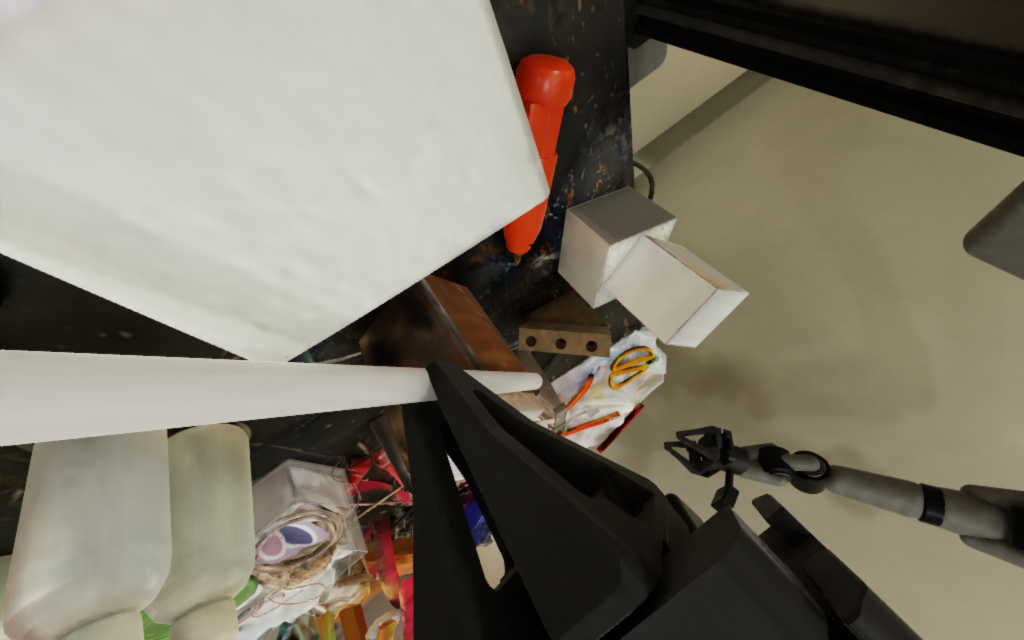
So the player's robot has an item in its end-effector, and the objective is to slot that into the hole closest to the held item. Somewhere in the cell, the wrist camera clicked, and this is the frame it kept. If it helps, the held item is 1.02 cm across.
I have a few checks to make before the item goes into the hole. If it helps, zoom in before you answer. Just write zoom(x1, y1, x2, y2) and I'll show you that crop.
zoom(510, 320, 610, 420)
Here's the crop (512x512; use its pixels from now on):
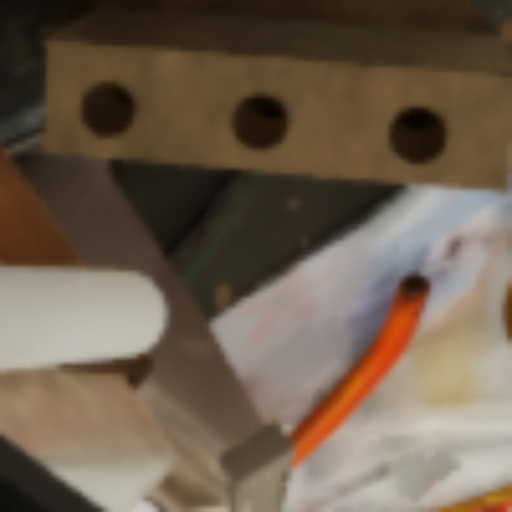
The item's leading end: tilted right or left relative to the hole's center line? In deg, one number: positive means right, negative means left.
9
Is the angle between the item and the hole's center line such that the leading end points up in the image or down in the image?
down
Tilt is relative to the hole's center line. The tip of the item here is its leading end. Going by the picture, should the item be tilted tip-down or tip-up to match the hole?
tip-up
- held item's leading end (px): [126, 313]
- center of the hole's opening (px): [260, 122]
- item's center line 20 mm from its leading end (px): [76, 315]
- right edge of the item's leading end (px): [168, 316]
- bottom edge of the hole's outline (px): [259, 150]
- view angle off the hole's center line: 10°
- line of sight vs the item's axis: 17°
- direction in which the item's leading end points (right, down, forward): [0.34, 0.15, 0.93]
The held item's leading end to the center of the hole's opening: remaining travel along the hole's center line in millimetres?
Can't tell exactly from nearly end-on: probably 116 to 154 mm. A side view would settle it.
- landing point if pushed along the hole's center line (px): [231, 125]
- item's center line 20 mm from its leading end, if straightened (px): [100, 360]
